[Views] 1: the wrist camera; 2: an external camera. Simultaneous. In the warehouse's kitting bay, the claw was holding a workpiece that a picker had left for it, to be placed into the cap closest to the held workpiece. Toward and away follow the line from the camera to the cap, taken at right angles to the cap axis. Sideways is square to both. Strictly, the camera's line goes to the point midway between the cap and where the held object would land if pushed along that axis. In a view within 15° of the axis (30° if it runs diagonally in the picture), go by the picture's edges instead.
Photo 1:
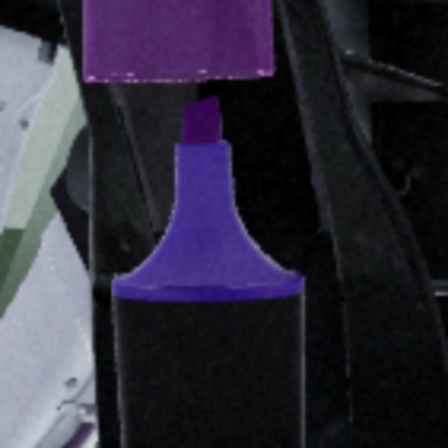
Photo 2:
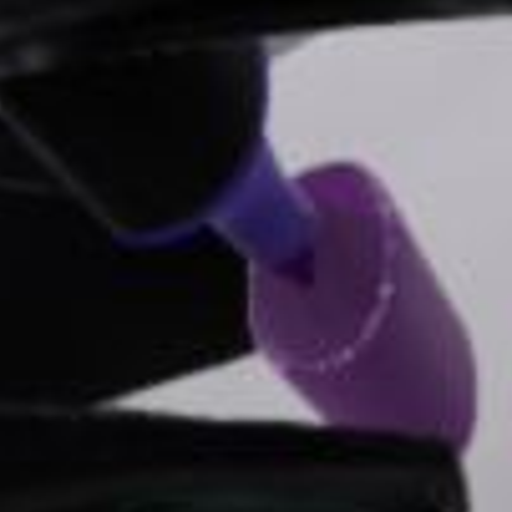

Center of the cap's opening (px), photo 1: (178, 76)
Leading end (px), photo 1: (201, 95)
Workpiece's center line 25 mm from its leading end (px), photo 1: (207, 271)
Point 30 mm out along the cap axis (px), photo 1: (185, 287)
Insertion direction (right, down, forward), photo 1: [-0.03, -0.99, -0.12]
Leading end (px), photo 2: (309, 270)
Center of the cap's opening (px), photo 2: (319, 260)
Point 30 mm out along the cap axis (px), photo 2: (188, 80)
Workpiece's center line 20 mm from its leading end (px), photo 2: (214, 156)
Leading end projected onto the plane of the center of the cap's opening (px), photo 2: (320, 284)
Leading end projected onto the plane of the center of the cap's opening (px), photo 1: (200, 75)
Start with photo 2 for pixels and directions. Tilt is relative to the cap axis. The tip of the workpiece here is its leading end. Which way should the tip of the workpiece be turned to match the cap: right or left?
Left
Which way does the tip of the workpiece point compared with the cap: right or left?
Right
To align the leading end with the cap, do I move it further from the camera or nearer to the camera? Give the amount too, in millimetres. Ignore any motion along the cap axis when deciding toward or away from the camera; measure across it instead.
2.8 mm further
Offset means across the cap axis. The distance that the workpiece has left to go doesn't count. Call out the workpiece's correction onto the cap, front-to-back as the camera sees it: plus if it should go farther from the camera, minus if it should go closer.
+2.8 mm
